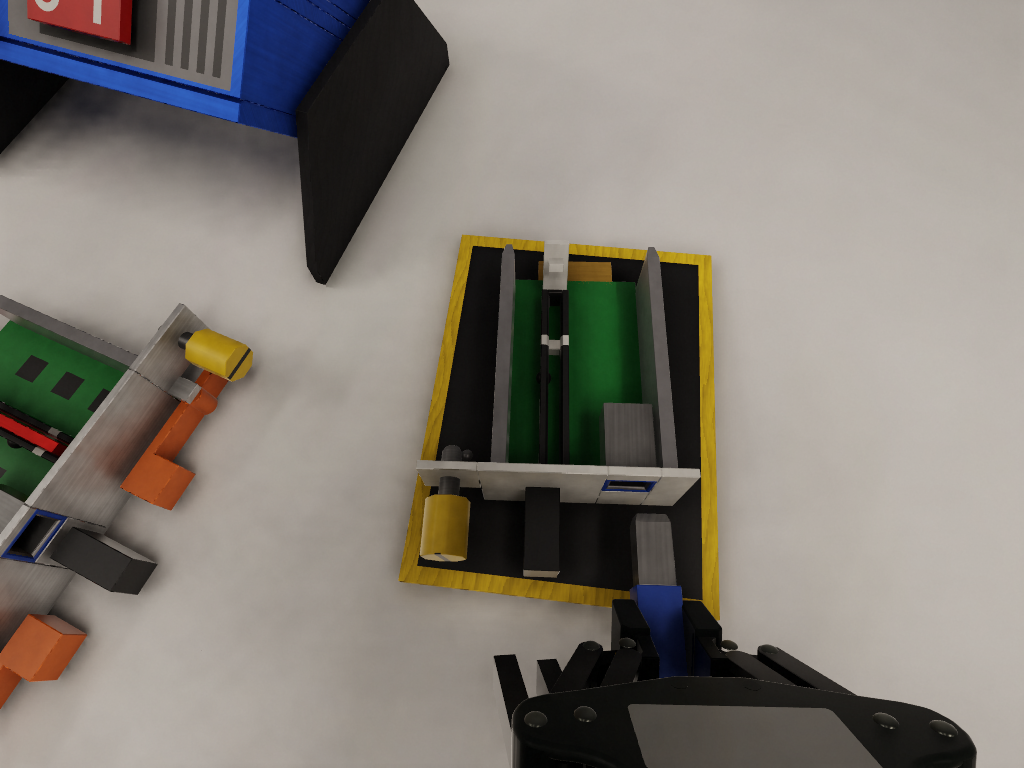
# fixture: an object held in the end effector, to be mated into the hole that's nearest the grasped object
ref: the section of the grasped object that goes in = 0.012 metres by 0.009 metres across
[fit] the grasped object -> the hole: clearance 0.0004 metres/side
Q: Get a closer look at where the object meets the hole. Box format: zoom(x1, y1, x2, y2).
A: zoom(520, 430, 780, 690)
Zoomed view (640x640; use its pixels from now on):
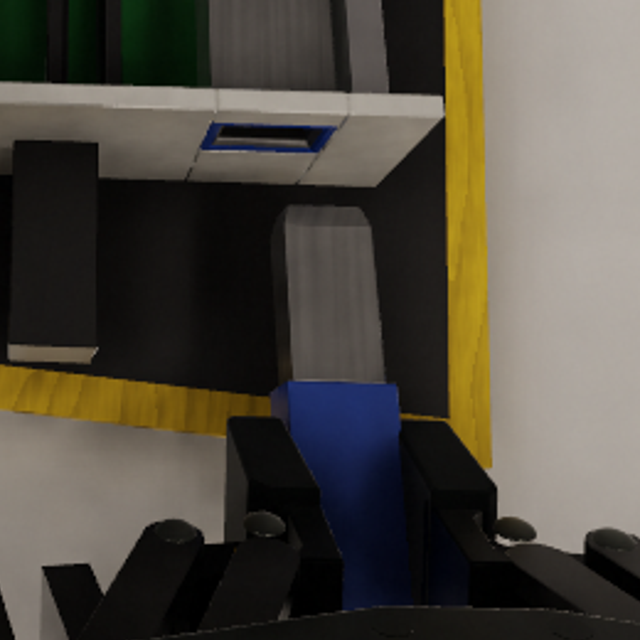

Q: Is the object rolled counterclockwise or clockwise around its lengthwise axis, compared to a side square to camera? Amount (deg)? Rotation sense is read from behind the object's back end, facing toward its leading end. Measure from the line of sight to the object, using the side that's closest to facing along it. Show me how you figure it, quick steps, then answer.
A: Across its leading end, its midline runs from x=278, y=210 to x=358, y=212
Square to the camera, that would run from x=277, y=212 to x=359, y=210
So it's rolled about 13° clockwise
Answer: clockwise, 13 degrees

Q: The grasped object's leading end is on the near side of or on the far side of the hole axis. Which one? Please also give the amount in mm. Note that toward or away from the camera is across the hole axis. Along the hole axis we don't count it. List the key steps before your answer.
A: Leading end at x=318, y=211, hole at x=267, y=138
Gap along the axis ≈ 8.9 mm
Pushed straight in, it lands at x=314, y=147
Its miss has a component of 9.9 px to the far side
Scale that way ≈ 1.94 px/mm
Offset = 9.9 / 1.94 = 5.1 mm
Answer: far side, 5.1 mm

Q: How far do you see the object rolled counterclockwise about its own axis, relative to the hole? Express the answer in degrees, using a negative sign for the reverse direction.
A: -1
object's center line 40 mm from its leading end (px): x=342, y=530
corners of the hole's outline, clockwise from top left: x=223, y=126, x=324, y=129, x=309, y=150, x=213, y=147
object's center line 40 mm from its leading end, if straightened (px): x=338, y=530
